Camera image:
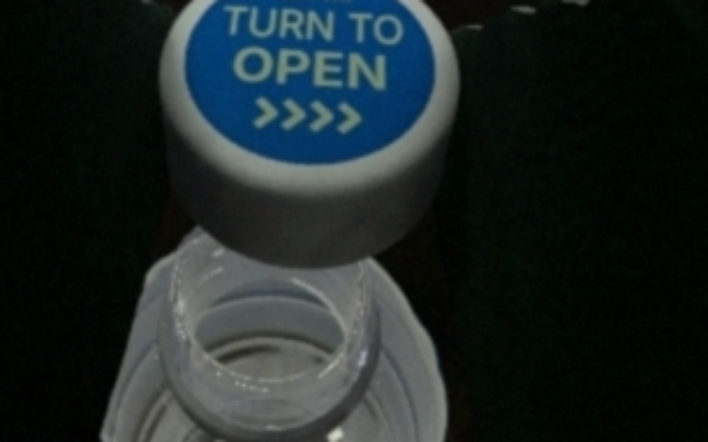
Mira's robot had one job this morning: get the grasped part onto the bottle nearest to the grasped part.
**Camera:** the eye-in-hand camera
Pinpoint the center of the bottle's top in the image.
(270, 286)
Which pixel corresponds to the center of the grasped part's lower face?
(305, 142)
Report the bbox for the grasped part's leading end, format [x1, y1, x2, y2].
[166, 37, 443, 270]
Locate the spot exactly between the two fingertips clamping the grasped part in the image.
(311, 20)
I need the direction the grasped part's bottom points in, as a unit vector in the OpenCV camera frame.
[-0.02, 0.63, 0.78]
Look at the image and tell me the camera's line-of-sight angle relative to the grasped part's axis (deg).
33.6°
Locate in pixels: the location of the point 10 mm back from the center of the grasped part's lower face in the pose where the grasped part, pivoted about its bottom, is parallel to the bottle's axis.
(309, 91)
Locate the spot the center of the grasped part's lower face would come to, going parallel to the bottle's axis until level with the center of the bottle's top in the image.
(299, 211)
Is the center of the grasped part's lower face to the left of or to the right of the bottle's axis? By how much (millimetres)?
right, 3.1 mm
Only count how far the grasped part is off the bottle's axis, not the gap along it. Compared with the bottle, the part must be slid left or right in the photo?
Left
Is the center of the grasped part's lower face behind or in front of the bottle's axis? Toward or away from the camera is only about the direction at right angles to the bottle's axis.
behind
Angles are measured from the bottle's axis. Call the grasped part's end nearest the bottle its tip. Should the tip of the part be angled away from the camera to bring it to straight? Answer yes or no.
yes
